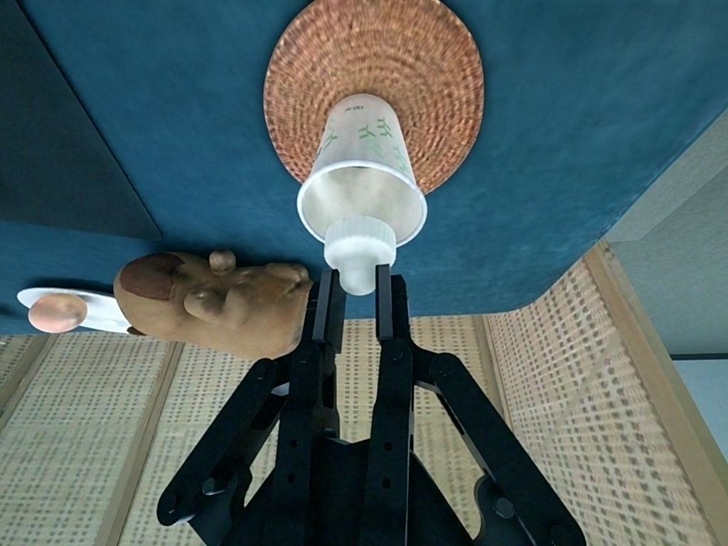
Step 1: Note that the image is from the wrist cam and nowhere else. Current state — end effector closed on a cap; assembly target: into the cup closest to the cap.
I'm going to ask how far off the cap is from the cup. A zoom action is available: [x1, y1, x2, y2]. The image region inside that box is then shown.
[290, 130, 490, 330]
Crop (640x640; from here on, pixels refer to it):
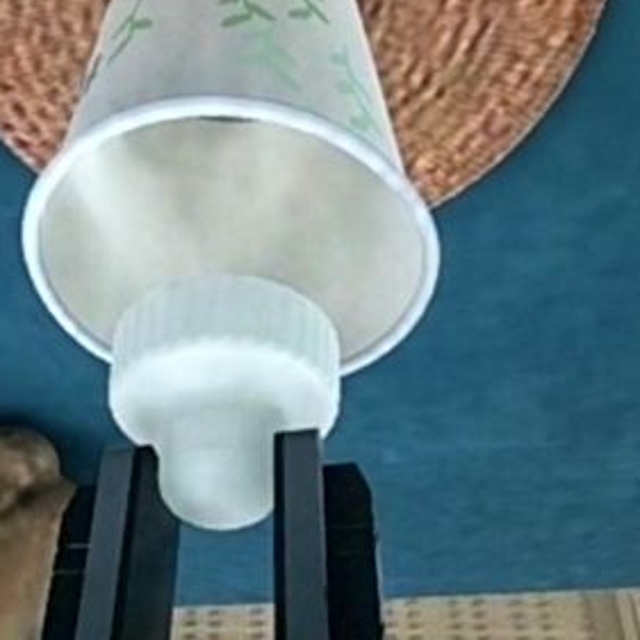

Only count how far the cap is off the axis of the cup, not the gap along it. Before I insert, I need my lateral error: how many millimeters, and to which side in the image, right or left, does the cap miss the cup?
1.4 mm, left

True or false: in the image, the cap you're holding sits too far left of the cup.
True

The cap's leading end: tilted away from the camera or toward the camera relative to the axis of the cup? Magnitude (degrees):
0.6° away

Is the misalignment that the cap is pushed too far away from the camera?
Yes

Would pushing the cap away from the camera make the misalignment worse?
Yes
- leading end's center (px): (226, 350)
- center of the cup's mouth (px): (235, 277)
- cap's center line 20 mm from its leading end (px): (222, 448)
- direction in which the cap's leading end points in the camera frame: [0.03, -0.85, 0.52]
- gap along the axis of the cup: 14.4 mm
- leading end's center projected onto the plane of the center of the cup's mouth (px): (227, 287)
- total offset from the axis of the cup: 3.2 mm
